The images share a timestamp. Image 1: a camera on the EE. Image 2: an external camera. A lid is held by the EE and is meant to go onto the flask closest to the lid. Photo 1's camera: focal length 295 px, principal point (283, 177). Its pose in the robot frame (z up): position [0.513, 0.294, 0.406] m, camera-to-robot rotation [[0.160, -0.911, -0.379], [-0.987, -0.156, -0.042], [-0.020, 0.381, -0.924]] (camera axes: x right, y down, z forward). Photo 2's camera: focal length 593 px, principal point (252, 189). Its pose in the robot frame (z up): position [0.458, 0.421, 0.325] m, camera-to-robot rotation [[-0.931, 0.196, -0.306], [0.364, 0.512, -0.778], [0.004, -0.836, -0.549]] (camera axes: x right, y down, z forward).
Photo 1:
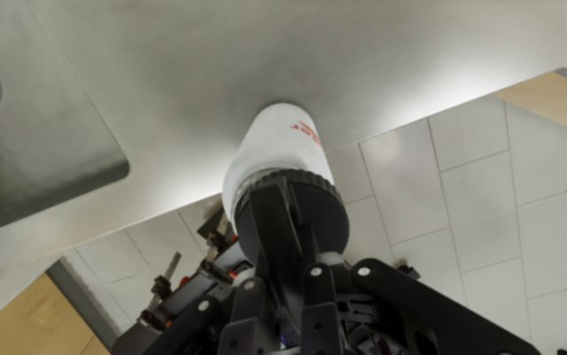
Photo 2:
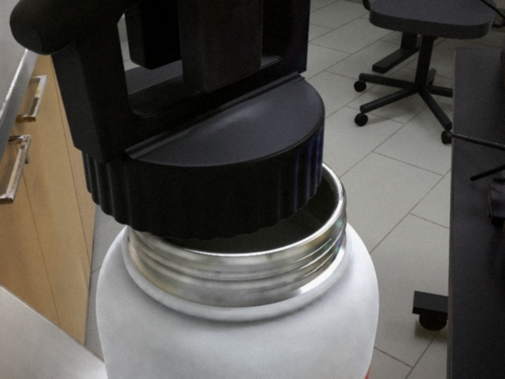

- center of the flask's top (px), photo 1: (276, 220)
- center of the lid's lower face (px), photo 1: (292, 215)
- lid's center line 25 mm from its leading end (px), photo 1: (291, 237)
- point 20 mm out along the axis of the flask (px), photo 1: (274, 236)
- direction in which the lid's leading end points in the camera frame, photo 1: [0.05, -0.38, 0.92]
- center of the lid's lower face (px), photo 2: (204, 169)
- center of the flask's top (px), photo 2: (236, 188)
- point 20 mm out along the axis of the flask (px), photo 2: (236, 126)
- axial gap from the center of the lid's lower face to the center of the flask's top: 2.0 mm
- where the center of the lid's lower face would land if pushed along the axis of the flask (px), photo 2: (205, 175)
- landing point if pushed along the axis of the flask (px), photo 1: (292, 214)

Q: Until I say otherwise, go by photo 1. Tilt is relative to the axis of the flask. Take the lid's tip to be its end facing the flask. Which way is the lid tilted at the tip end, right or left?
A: Right

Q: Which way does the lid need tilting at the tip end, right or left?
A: Left

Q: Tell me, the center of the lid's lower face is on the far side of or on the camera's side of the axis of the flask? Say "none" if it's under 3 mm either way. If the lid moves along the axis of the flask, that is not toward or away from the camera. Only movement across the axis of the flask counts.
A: camera's side

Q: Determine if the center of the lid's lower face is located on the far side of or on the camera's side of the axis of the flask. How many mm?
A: 4.9 mm to the camera's side

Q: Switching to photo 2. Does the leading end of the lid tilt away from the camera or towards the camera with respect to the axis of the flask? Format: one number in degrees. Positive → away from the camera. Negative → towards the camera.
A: 1
